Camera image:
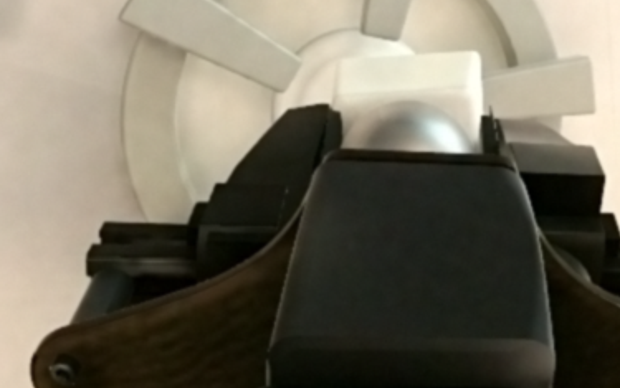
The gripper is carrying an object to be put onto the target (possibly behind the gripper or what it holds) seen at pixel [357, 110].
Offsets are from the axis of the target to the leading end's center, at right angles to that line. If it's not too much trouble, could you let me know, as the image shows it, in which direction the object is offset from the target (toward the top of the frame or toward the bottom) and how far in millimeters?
Toward the top of the frame, 1 mm
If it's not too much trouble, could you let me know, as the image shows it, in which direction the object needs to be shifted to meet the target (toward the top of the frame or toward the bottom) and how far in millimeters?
Toward the bottom of the frame, 1 mm
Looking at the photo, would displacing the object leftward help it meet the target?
Yes
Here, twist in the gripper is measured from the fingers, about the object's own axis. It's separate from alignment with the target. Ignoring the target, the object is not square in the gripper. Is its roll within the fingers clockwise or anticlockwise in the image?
Anticlockwise
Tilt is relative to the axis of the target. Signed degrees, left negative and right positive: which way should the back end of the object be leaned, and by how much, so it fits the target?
+12°
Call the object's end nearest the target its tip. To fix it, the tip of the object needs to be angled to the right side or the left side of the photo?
It needs to be angled to the left side.
